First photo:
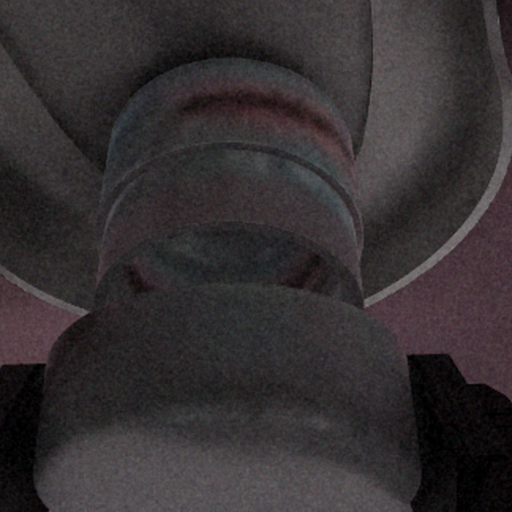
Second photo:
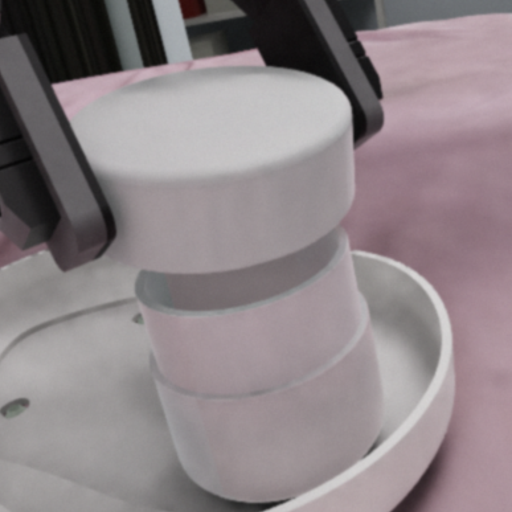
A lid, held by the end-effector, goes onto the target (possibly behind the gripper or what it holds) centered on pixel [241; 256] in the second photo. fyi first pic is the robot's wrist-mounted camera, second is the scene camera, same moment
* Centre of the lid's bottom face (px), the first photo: (226, 376)
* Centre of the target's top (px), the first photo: (228, 319)
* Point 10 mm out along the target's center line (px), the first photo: (228, 367)
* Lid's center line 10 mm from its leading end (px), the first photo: (227, 437)
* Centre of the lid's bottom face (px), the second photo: (220, 195)
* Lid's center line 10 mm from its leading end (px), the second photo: (214, 151)
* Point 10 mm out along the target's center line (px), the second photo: (230, 212)
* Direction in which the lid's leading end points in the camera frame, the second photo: [0.06, 0.89, 0.45]
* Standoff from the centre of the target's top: 13.5 mm
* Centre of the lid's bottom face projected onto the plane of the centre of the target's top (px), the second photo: (234, 253)
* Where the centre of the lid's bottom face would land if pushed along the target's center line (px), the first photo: (227, 309)
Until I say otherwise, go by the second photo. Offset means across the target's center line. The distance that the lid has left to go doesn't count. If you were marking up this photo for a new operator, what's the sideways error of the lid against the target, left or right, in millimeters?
Left, 1.2 mm
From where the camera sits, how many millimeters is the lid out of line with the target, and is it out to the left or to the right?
1.2 mm, to the left
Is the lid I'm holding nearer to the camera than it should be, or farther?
It's farther than it should be.
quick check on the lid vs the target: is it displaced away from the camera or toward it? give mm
away from the camera, 2.2 mm
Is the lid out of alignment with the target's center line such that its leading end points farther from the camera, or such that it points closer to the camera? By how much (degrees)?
9° farther
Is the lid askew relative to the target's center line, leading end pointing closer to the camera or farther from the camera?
Farther
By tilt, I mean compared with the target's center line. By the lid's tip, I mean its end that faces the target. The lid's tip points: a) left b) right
a
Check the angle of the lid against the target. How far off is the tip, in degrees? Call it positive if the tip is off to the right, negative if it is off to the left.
-5°
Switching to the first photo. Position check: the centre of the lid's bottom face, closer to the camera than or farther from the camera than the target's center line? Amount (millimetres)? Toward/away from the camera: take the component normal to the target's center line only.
2.5 mm closer
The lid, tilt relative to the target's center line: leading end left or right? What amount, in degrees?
1° left
